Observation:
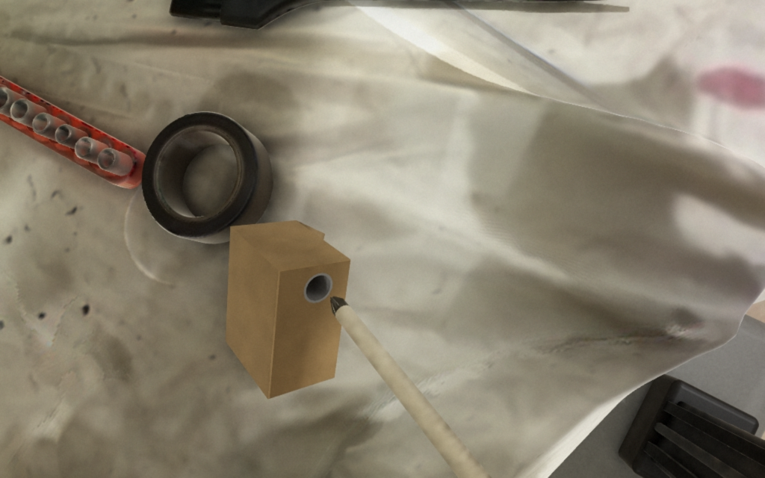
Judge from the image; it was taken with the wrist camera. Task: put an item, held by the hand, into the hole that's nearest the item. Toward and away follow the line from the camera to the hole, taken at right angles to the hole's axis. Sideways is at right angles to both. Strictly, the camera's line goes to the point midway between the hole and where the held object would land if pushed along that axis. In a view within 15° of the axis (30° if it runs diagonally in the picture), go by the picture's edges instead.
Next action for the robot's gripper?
Tilt the item's tail end 7.4 deg toward the top of the picture, pivoting on its leading end. Move the item 6 mm to the far side. Then slide it straight in.
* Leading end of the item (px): x=332, y=298
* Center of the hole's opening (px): x=318, y=288
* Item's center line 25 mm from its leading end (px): x=377, y=356
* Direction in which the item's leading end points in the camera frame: [-0.51, -0.46, 0.73]

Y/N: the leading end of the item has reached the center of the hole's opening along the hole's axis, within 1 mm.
No
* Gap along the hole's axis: 13 mm
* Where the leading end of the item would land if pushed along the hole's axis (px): x=308, y=277
